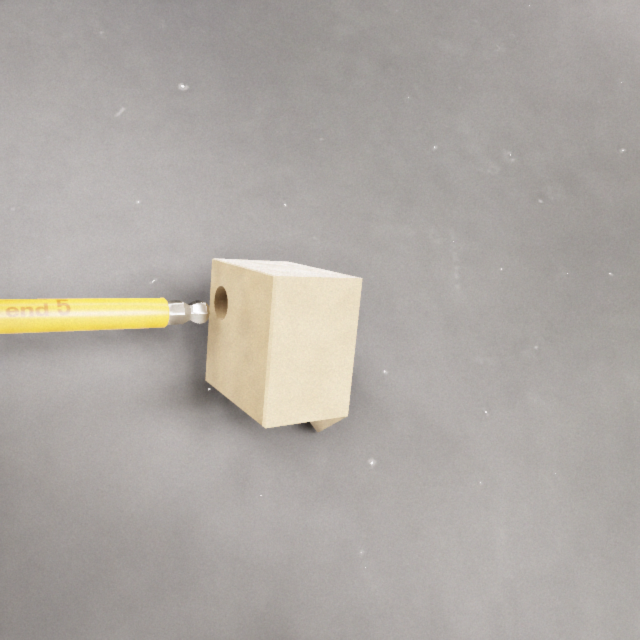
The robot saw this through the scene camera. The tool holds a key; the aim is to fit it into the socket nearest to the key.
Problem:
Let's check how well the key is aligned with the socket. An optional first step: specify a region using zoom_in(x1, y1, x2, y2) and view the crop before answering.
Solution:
zoom_in(120, 270, 250, 400)
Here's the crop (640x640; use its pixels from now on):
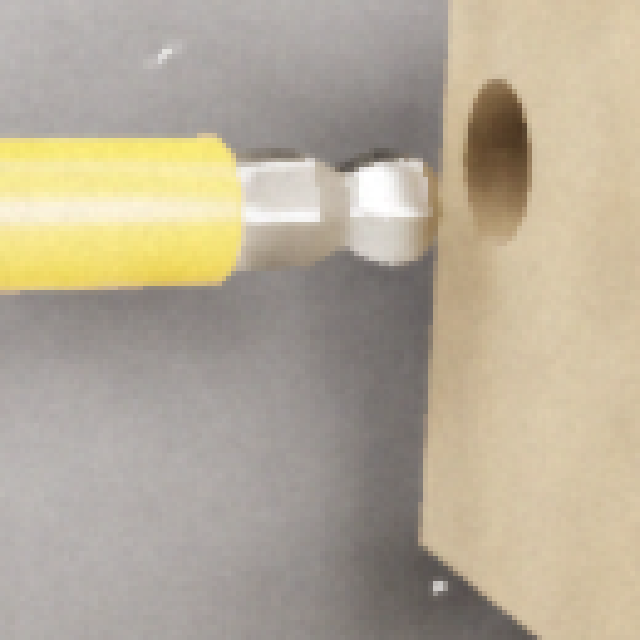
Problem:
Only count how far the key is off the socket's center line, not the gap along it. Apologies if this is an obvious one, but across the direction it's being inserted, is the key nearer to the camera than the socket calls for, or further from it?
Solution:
further
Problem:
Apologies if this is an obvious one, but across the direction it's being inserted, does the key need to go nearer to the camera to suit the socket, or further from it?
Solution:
nearer
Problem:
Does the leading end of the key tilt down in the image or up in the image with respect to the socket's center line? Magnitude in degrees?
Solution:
0.6 deg up
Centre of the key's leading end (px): [426, 205]
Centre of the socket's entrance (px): [496, 162]
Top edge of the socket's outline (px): [495, 77]
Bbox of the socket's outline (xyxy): [464, 78, 530, 247]
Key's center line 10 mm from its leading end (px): [248, 209]
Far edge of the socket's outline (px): [464, 163]
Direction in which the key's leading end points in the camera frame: [0.83, -0.03, 0.56]
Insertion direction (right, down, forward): [0.84, -0.02, 0.55]
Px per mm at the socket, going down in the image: 18.4
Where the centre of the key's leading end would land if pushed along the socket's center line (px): [467, 204]
